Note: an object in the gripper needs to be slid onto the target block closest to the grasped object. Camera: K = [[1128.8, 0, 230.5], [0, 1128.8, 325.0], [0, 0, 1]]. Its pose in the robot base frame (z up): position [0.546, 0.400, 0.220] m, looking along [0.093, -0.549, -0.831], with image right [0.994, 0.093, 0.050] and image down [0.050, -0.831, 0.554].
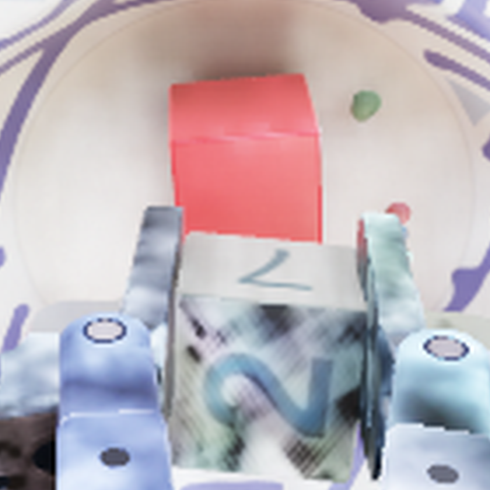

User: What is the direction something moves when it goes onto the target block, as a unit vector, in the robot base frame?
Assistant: [0.00, 0.00, -1.00]
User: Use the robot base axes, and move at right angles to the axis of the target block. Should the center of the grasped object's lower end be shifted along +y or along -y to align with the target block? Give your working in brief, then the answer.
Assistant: Move right ≈ -1.3 mm, along [0.98, 0.22, 0.00]
Move farther from the camera ≈ 4.9 mm, along [0.22, -0.98, 0.00]
y: -1.3 × 0.22 + 4.9 × -0.98 = -5.1 mm
Final answer: -y
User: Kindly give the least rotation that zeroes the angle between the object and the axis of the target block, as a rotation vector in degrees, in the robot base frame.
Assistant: [10, 6, 0]
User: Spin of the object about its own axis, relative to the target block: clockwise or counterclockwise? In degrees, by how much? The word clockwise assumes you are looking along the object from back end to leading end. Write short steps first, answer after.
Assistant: Across its leading end, its midline runs from [180, 309] to [350, 325]
Matched to the target block, that would run from [180, 321] to [350, 313]
So it's rolled about 8° clockwise
Final answer: clockwise, 8 deg
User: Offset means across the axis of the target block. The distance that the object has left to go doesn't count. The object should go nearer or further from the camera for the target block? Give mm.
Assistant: Further, 4.9 mm.
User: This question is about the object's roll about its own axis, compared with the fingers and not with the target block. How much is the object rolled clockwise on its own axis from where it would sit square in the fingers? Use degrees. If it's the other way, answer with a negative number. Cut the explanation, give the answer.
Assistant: 3
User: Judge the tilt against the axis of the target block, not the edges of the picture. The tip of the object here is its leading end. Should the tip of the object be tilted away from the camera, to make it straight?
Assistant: No
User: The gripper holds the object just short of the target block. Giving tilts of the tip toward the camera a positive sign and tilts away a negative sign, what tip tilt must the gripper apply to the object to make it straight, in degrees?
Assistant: +11°
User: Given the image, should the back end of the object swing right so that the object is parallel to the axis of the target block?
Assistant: yes
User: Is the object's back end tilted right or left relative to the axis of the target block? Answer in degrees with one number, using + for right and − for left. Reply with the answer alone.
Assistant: -3
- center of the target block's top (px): [252, 274]
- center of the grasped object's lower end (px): [265, 317]
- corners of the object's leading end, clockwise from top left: [186, 228], [361, 245], [339, 401], [174, 385]
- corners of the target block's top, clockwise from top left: [167, 141], [321, 129], [326, 389], [193, 399]
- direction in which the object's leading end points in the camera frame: [0.03, -0.39, 0.92]
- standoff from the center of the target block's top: 23.1 mm
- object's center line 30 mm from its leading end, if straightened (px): [279, 424]
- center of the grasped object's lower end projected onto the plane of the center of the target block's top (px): [256, 252]
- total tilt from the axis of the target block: 12 deg
